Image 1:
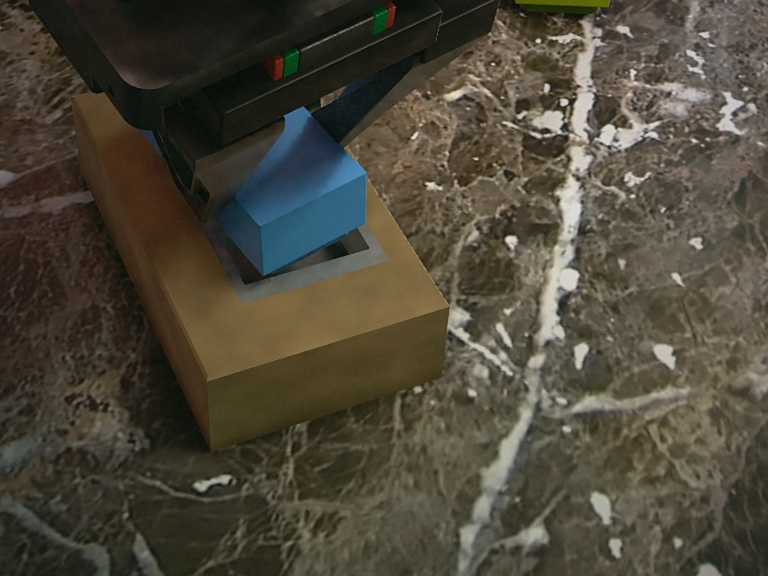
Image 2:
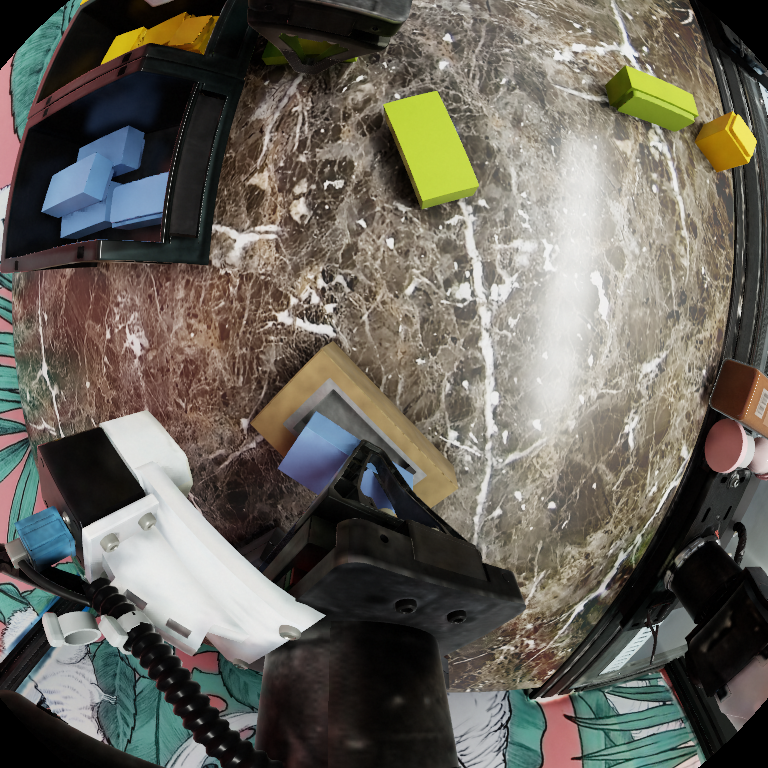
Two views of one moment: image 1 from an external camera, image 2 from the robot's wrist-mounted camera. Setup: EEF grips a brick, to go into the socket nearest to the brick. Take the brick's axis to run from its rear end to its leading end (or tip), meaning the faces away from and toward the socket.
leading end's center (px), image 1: (249, 186)
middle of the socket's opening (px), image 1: (260, 183)
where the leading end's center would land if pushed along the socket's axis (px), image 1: (249, 191)
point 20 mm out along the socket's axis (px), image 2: (348, 468)

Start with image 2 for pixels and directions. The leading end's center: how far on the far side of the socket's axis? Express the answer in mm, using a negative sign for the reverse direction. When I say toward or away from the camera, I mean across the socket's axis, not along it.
+4.4

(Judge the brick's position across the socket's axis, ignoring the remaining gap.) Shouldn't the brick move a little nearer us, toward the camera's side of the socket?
Yes
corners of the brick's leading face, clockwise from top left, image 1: (150, 141), (233, 103), (353, 234), (266, 279)

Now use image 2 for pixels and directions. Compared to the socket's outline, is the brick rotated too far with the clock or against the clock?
against
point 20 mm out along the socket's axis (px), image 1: (259, 126)
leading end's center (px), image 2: (351, 458)
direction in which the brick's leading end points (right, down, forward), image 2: [0.08, -0.33, 0.94]

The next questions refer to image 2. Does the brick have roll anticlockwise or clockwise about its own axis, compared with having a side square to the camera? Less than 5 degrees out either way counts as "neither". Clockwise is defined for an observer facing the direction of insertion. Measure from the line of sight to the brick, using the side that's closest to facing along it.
clockwise
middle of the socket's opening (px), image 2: (354, 450)

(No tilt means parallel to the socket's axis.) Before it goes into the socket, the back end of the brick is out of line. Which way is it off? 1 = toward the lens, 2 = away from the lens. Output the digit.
2
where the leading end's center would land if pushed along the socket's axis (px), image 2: (352, 457)
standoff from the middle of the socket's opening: 1.8 mm

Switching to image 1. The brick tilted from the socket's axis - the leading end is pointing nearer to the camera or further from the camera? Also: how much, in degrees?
further, 4 degrees
